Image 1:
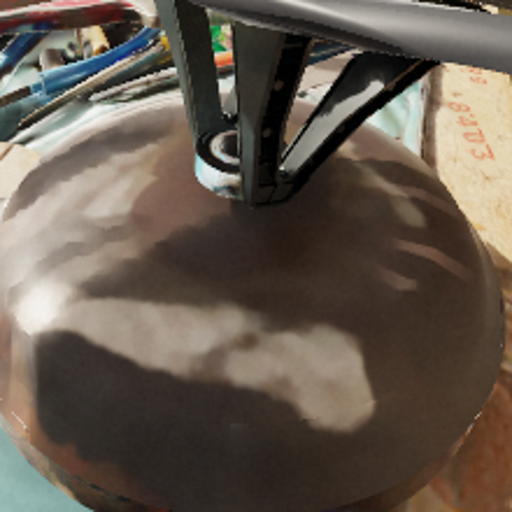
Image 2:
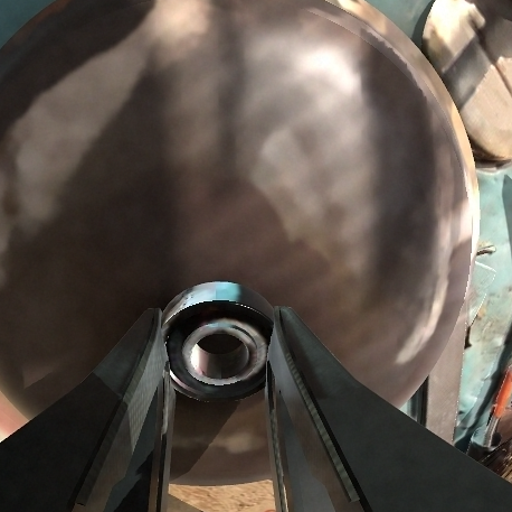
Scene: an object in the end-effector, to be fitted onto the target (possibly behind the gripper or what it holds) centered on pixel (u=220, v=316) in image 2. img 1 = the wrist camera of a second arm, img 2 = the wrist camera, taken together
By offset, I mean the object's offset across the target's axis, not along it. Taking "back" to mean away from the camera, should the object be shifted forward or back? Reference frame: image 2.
forward
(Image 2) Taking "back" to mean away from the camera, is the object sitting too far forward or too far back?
too far back
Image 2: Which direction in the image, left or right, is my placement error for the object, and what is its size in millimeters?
Left, 1 mm
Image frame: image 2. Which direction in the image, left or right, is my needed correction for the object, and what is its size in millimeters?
Right, 1 mm
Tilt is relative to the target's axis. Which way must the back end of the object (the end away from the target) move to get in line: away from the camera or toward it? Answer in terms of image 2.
Toward it
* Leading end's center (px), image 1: (240, 171)
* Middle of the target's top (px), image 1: (235, 187)
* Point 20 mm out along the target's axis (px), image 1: (236, 134)
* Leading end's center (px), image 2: (219, 333)
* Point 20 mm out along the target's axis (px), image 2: (224, 362)
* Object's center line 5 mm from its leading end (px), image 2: (219, 346)
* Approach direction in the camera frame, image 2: [-0.05, -0.17, 0.98]
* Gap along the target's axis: 0.6 cm
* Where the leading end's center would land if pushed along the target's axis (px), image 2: (218, 320)
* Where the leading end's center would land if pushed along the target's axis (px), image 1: (240, 187)
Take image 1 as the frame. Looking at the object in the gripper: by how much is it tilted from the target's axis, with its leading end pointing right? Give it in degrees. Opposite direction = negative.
-4
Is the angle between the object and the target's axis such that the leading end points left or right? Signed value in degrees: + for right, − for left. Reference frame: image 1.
-4
